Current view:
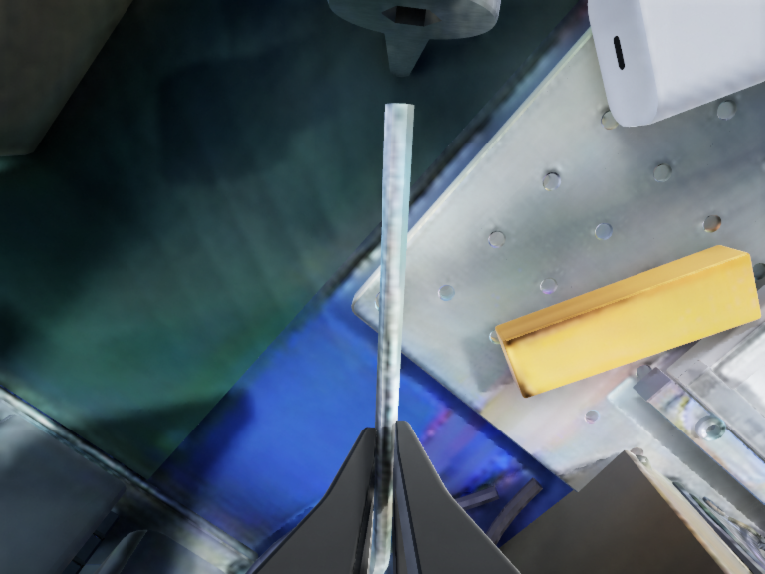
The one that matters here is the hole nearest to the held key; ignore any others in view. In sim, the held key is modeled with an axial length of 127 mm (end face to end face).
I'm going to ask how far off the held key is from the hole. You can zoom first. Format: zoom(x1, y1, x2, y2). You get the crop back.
zoom(200, 0, 550, 350)
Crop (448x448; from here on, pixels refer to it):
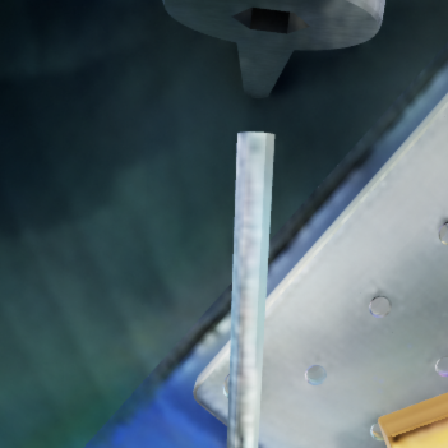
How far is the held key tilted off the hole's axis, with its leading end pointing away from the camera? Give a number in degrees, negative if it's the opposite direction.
-1.9
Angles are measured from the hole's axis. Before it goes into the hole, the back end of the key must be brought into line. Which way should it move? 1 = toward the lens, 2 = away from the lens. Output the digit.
1
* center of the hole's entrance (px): [270, 21]
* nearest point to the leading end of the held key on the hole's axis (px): [257, 133]
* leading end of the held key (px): [256, 133]
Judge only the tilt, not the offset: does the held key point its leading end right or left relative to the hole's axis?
left
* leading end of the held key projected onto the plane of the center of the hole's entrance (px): [269, 22]
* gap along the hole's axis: 14.9 mm
